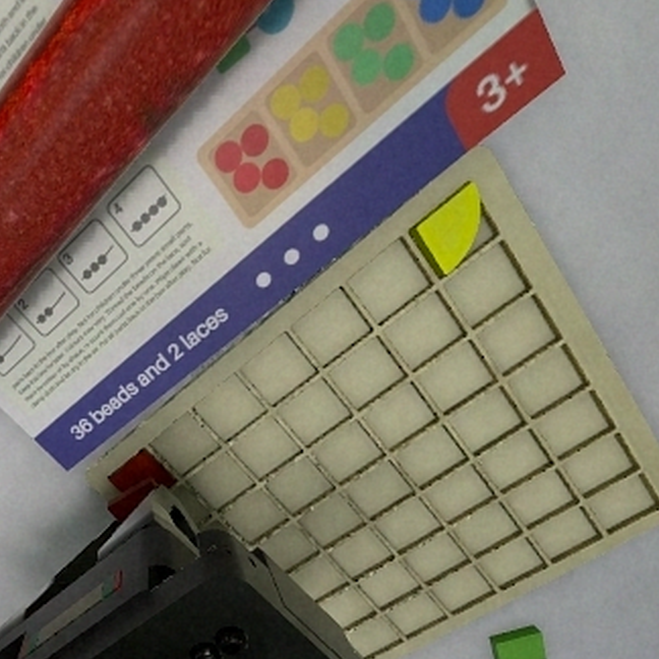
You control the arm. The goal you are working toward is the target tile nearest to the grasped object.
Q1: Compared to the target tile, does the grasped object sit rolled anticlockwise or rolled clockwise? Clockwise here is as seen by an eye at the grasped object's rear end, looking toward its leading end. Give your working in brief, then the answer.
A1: Across its leading end, its midline runs from (122, 519) to (166, 494)
Matched to the target tile, that would run from (125, 522) to (163, 492)
So it's rolled about 9° clockwise
Answer: Clockwise
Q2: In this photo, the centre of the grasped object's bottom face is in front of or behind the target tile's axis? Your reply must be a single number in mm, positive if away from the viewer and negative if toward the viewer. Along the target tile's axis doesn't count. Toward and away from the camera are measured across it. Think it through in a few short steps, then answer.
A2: Leading end at (144, 507), target tile at (142, 481)
Gap along the axis ≈ 17.5 mm
Pushed straight on, it lands at (144, 488)
Its miss has a component of 6.9 px away from the viewer
Scale that way ≈ 1.7 px/mm
Offset = 6.9 / 1.7 = 4.1 mm
Answer: 4.1
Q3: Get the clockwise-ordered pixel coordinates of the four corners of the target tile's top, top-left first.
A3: (107, 480), (143, 450), (177, 482), (141, 511)
